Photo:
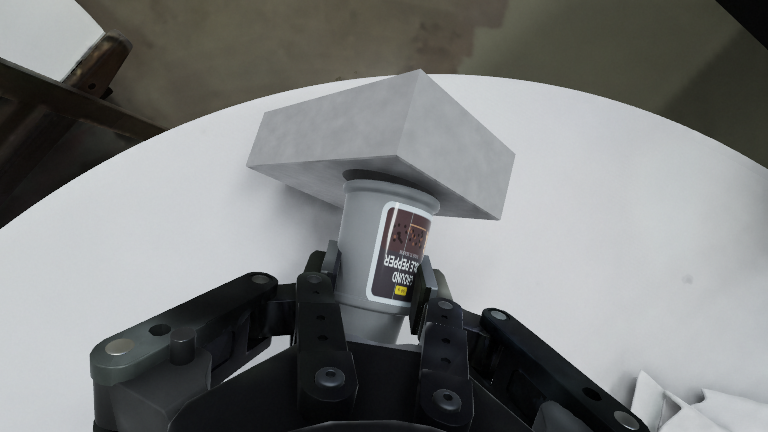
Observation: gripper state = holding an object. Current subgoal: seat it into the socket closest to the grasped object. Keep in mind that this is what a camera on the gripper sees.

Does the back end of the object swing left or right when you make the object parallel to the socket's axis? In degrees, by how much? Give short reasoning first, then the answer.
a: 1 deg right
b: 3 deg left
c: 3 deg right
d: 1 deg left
Leading end at (392, 193)
50 mm back along its center line: (367, 302)
If it were straight, that would be at (361, 301)
The difference has a component of 6.2 px right
At about 2.29 px/mm, that's 6.2 / 2.29 = 2.7 mm
Its back end leans asin(2.7 / 50) = 3° that way, so its leading end points left
=> b
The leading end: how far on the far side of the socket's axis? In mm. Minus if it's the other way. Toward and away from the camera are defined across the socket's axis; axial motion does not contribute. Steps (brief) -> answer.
Leading end at (392, 193), socket at (389, 188)
Gap along the axis ≈ 3.3 mm
Pushed straight in, it lands at (394, 187)
Its miss has a component of 2.4 px towards the camera
Scale that way ≈ 0.53 px/mm
Offset = 2.4 / 0.53 = 4.5 mm
=> -4.5
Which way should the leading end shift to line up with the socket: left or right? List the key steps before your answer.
Leading end at (392, 193), socket at (389, 188)
Gap along the axis ≈ 3.3 mm
Pushed straight in, it lands at (394, 187)
Its miss has a component of 4.4 px right
Scale that way ≈ 2.15 px/mm
Offset = 4.4 / 2.15 = 2.0 mm
=> left
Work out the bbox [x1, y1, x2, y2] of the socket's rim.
[342, 169, 436, 204]
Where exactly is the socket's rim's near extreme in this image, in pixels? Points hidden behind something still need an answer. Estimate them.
(392, 175)
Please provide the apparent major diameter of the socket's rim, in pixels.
98 px
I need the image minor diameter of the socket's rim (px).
24 px
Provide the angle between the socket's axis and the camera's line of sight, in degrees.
76 deg
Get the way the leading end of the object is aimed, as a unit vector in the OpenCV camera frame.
[0.22, -0.96, 0.15]
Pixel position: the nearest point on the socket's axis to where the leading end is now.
(387, 194)
